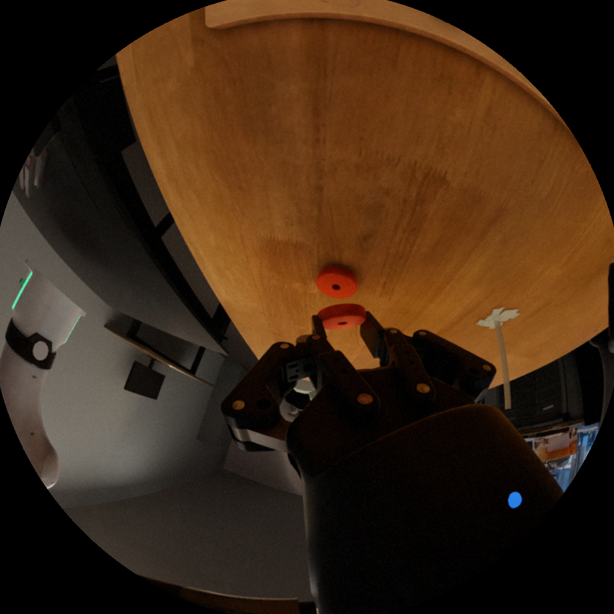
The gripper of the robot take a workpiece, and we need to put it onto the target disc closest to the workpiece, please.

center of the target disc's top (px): [336, 287]
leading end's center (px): [341, 311]
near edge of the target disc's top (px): [338, 274]
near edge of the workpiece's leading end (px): [345, 302]
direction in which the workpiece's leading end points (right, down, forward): [-0.07, -0.93, 0.35]
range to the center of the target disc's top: 19.7 cm
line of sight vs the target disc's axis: 54 degrees
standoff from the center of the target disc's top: 30.5 mm
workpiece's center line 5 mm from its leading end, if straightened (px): [340, 317]

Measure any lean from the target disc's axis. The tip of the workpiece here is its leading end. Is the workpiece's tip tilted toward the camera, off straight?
Yes.

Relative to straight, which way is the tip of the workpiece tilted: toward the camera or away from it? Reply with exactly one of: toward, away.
toward

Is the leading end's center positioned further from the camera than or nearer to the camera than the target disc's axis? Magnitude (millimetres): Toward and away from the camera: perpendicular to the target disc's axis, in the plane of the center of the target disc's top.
11.7 mm nearer

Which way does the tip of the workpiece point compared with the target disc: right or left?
Left

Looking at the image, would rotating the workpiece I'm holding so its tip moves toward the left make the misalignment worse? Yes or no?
Yes

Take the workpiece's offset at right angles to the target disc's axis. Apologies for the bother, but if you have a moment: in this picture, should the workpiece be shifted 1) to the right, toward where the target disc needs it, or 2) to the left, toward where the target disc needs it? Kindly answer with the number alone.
2

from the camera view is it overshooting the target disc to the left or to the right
to the right
